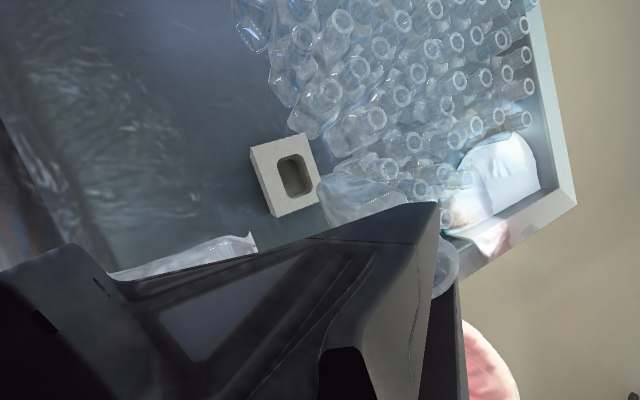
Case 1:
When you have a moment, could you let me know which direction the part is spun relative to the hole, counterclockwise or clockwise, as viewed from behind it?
Counterclockwise
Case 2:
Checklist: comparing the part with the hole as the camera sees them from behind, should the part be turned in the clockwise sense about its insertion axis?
Yes
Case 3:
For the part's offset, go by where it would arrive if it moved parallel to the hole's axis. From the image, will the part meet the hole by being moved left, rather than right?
Yes
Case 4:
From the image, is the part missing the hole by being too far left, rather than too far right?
No
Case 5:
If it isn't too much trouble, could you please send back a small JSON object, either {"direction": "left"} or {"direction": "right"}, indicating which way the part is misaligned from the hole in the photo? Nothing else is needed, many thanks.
{"direction": "right"}
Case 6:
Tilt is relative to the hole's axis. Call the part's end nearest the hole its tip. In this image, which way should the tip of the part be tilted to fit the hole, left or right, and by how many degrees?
Left, 6 degrees
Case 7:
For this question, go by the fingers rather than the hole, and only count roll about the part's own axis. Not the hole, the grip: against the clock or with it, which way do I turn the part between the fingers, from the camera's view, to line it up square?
against
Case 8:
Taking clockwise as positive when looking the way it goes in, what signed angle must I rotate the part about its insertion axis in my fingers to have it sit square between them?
-3°
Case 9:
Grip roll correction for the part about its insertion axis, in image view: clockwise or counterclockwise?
counterclockwise
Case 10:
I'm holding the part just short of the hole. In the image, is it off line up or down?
down
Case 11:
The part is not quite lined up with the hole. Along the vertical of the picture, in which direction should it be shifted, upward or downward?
Upward
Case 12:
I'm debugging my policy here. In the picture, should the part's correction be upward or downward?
Upward
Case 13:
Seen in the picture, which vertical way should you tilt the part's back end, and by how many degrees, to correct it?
Up, 11°
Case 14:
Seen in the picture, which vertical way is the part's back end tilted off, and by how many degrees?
Down, 11°
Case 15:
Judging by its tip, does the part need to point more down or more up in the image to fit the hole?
down
